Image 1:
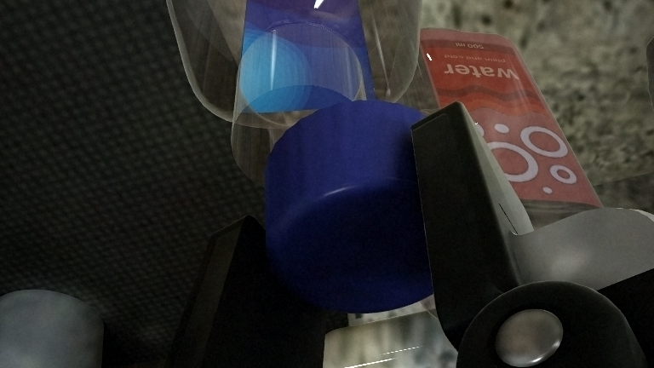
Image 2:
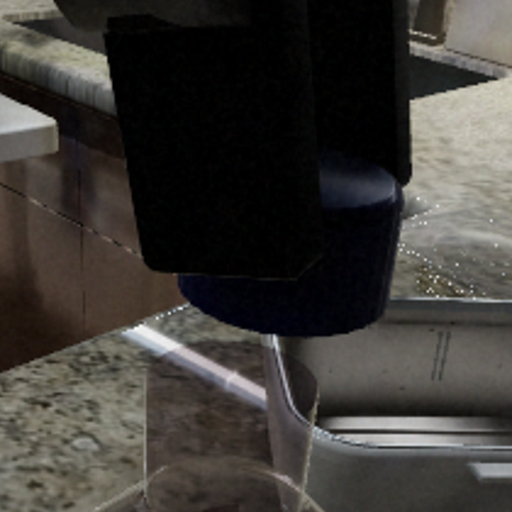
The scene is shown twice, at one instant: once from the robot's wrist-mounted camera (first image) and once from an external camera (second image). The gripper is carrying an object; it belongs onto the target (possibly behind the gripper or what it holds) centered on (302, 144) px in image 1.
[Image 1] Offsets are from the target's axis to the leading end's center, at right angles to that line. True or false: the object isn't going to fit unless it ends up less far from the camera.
False

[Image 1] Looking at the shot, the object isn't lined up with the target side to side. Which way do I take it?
Left

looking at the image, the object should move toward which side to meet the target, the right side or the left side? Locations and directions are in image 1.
the left side

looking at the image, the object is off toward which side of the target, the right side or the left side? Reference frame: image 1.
the right side
